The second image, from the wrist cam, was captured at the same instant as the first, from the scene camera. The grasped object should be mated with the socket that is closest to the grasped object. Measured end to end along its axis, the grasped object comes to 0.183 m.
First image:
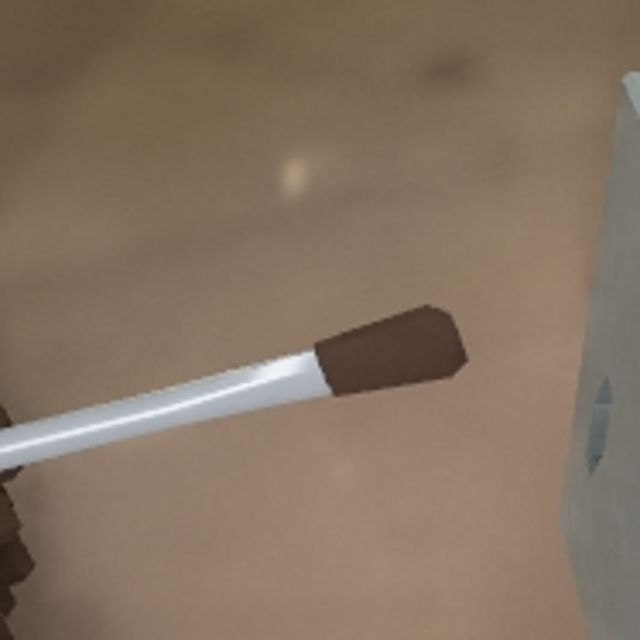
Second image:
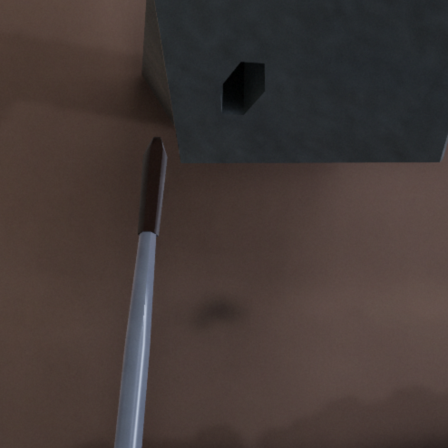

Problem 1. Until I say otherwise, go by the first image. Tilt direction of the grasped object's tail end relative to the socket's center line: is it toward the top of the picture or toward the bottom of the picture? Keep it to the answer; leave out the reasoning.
Down
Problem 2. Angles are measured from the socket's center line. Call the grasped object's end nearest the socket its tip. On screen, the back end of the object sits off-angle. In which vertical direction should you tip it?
Up
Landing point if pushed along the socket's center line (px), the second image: (163, 80)
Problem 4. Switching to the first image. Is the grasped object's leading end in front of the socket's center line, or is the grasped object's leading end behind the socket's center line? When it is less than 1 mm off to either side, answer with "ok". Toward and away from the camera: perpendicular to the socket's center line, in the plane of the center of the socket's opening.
Behind
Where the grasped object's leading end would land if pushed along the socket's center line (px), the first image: (582, 341)
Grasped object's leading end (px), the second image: (156, 142)
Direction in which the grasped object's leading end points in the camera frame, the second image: [0.10, -0.95, 0.28]
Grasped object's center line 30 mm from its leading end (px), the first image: (46, 439)
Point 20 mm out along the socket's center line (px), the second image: (239, 241)
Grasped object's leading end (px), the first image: (459, 336)
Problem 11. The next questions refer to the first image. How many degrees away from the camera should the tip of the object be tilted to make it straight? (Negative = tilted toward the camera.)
14°
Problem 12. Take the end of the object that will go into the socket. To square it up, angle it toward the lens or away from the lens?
Away from the lens
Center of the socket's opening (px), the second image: (242, 89)
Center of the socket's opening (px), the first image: (598, 426)
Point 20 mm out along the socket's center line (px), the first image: (307, 420)
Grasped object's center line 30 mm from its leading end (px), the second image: (128, 441)
